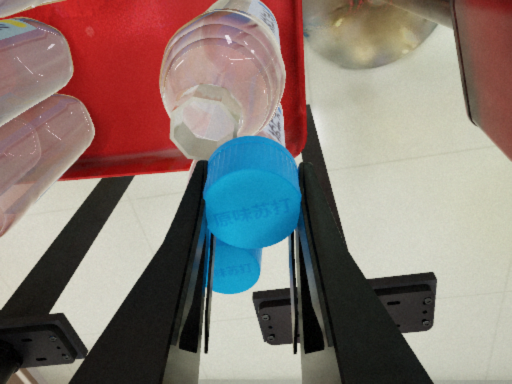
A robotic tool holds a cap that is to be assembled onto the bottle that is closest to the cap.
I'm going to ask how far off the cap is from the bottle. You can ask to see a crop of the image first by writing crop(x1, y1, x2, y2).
crop(70, 0, 360, 290)
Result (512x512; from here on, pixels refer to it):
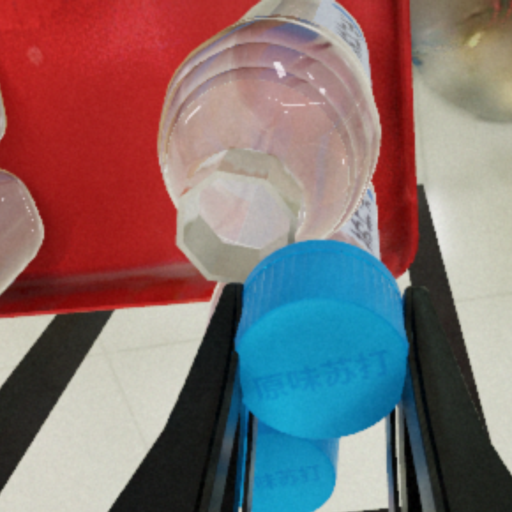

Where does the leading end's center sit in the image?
(320, 313)

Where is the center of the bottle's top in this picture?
(235, 232)

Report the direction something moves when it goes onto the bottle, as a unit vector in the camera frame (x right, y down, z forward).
[0.03, -0.53, 0.85]

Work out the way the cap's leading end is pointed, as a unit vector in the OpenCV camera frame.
[-0.02, -0.57, 0.82]

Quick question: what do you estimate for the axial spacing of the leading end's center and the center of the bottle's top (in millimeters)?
15

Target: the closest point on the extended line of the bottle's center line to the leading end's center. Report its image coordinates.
(223, 264)

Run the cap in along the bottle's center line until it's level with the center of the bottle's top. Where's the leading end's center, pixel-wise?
(323, 278)

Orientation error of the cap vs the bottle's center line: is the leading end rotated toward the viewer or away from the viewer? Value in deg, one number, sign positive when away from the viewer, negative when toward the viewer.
-2

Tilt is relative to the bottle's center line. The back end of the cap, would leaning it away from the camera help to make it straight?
No

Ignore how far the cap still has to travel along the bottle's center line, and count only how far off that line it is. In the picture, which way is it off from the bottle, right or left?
right

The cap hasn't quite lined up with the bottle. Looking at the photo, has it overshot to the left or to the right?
It has overshot to the right.

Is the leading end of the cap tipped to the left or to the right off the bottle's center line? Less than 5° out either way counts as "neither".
neither

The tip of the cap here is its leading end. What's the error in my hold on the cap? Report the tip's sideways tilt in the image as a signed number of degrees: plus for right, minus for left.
-4°

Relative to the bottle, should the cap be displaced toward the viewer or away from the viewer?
Toward the viewer

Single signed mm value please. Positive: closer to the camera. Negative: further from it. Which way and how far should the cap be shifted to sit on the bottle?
6
